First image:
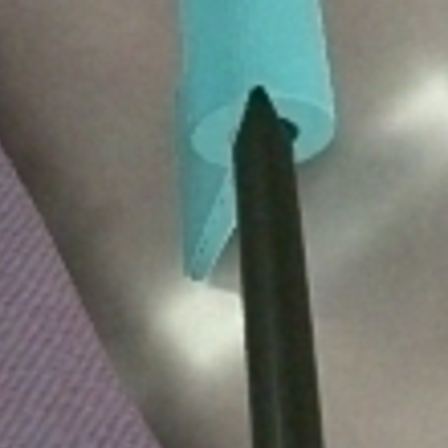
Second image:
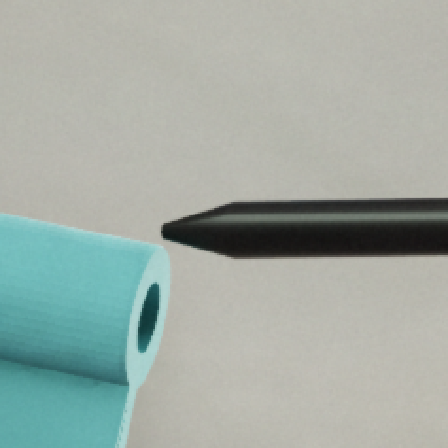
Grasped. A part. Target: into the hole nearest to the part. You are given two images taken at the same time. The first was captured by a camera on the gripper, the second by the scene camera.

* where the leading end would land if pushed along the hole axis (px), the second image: [159, 230]
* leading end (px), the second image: [163, 231]
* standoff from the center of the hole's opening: 0.3 mm
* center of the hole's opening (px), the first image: [263, 135]
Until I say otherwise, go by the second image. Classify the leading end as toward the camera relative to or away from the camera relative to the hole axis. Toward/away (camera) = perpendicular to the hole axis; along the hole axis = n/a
toward
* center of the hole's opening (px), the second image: [148, 318]
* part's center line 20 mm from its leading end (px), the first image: [273, 274]
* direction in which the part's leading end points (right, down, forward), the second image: [-0.96, 0.02, 0.27]
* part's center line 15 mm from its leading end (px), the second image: [318, 229]
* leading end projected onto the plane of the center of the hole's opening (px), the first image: [257, 88]
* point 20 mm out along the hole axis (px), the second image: [353, 360]
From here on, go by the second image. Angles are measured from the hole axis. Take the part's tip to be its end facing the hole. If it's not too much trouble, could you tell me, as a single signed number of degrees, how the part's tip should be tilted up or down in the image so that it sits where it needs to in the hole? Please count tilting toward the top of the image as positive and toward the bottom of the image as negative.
+12°
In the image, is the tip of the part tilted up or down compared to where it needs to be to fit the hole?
down
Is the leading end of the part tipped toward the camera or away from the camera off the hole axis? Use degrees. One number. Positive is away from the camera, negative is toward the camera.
4
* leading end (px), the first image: [257, 91]
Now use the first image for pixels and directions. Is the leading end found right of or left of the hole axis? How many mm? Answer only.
0.1 mm left
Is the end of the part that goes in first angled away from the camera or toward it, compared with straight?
away
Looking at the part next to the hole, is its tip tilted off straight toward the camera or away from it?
Its tip is tilted off away from the camera.
